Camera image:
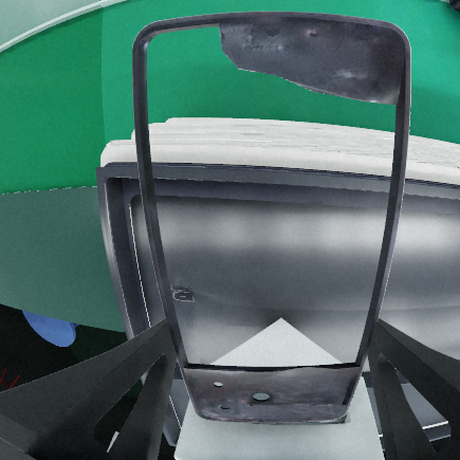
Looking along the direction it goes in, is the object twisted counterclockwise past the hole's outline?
Yes.
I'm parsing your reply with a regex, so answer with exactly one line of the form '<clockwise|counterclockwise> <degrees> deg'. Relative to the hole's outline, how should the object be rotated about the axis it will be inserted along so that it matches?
clockwise 2 deg
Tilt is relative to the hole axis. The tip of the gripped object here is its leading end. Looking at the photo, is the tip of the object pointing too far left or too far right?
It's pointing too far right.
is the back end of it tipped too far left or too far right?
left
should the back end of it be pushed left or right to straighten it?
right
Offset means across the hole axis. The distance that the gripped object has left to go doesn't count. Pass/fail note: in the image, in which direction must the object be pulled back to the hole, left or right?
Right
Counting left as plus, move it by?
-5.4 mm
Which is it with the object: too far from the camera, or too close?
Too close to the camera, 7.5 mm.
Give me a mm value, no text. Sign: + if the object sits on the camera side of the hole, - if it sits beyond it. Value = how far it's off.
7.5
